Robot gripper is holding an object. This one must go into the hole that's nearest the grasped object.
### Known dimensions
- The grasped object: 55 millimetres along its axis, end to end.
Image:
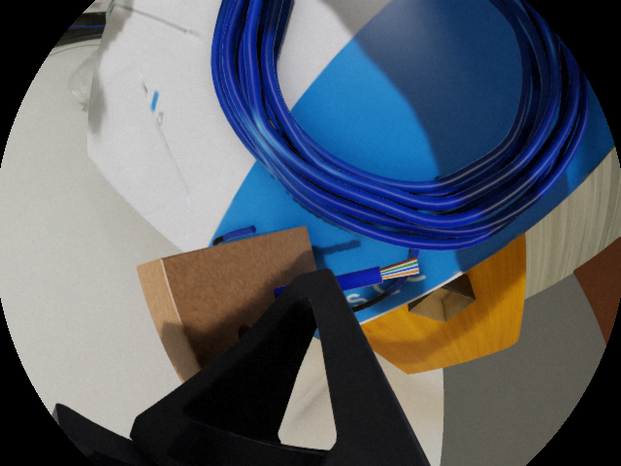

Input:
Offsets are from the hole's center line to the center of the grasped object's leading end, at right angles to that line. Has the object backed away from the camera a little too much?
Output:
Yes

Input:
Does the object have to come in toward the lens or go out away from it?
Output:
in

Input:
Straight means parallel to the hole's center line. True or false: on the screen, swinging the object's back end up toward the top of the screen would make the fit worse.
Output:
True

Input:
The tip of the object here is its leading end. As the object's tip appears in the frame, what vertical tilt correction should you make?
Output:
Tip tilted up

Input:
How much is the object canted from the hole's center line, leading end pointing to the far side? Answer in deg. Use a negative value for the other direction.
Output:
-2

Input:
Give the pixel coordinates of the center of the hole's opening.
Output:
(244, 333)

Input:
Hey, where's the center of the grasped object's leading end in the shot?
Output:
(278, 294)

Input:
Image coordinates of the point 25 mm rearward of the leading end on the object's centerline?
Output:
(335, 284)

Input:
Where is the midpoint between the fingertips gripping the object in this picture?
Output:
(318, 280)

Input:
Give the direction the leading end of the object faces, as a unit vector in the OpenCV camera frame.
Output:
[-0.90, 0.26, 0.36]

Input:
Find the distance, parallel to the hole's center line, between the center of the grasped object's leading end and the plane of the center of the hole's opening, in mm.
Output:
14 mm

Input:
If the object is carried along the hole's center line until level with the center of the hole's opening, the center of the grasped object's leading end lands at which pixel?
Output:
(252, 295)
